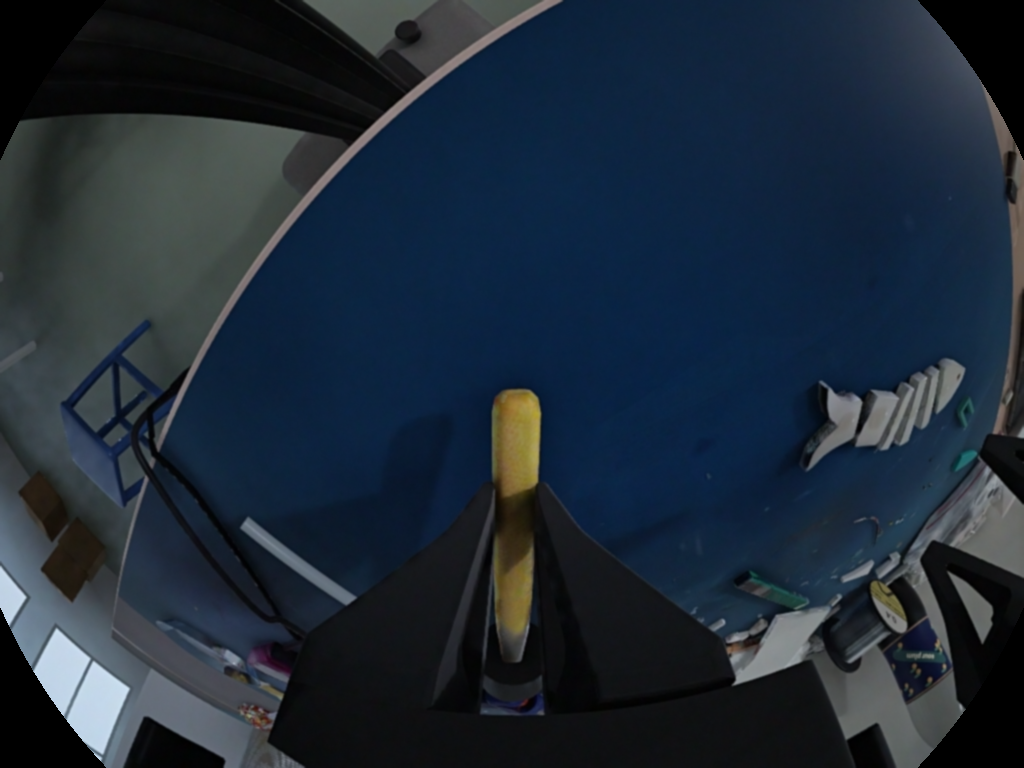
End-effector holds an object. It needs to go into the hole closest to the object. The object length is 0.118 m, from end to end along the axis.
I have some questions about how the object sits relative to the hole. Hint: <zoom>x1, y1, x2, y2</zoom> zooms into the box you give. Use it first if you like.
<zoom>450, 600, 560, 710</zoom>
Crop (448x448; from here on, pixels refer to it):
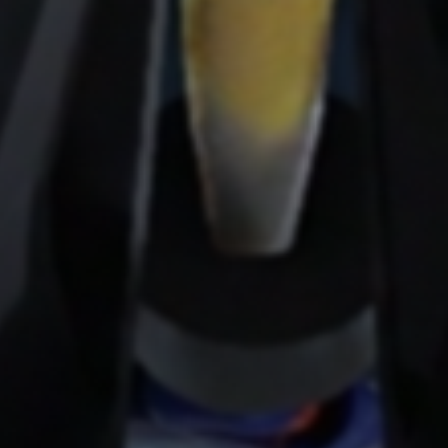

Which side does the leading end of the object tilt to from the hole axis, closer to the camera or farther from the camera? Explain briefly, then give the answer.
Leading end at (252, 240)
30 mm back along its center line: (255, 69)
If it were straight, that would be at (253, 127)
The difference has a component of 62.0 px farther from the camera
At about 9.39 px/mm, that's 62.0 / 9.39 = 6.6 mm
Its tail end leans asin(6.6 / 30) = 13° that way, so its leading end points closer to the camera
Answer: Closer

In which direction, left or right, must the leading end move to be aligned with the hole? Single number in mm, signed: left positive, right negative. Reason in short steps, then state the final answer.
Leading end at (252, 240), hole at (258, 207)
Gap along the axis ≈ 1.6 mm
Pushed straight in, it lands at (252, 245)
Its miss has a component of 5.7 px left
Scale that way ≈ 9.56 px/mm
Offset = 5.7 / 9.56 = 0.6 mm
Answer: -0.6

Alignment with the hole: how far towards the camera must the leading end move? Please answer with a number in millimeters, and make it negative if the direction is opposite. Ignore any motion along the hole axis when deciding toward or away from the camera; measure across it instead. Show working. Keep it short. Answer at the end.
Leading end at (252, 240), hole at (258, 207)
Gap along the axis ≈ 1.6 mm
Pushed straight in, it lands at (252, 245)
Its miss has a component of 38.0 px closer to the camera
Scale that way ≈ 8.19 px/mm
Offset = 38.0 / 8.19 = 4.6 mm
Answer: -4.6
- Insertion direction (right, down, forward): [0.00, 0.88, 0.47]
